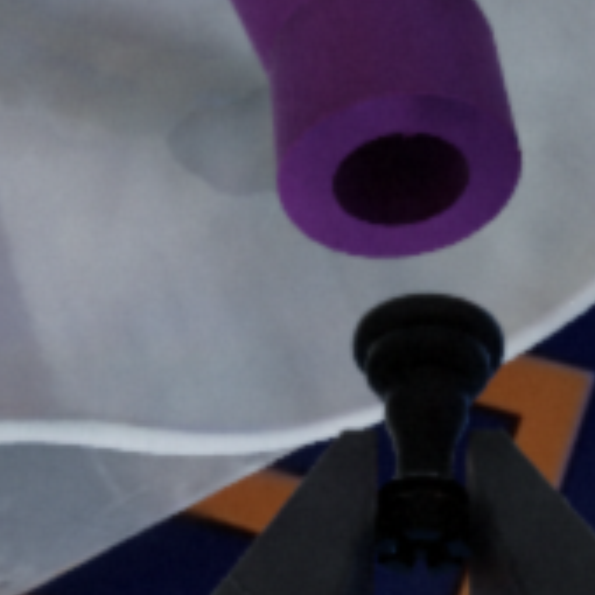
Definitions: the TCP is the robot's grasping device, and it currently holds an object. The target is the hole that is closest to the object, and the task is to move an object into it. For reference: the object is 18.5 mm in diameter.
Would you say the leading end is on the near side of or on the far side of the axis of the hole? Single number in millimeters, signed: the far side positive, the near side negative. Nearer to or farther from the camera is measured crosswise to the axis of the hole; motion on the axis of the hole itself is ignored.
-7
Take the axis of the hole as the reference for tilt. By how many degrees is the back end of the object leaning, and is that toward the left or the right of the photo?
9.0°, toward the left.
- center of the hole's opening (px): (401, 180)
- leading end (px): (429, 334)
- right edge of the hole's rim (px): (469, 169)
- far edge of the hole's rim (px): (408, 224)
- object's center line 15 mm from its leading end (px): (425, 444)
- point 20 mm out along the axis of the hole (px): (418, 294)
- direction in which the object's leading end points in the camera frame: [0.00, -0.68, 0.73]
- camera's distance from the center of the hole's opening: 21.6 cm
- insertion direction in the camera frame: [-0.15, -0.66, 0.74]
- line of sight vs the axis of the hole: 48.5°
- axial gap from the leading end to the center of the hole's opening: 31 mm
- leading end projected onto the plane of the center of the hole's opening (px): (399, 146)
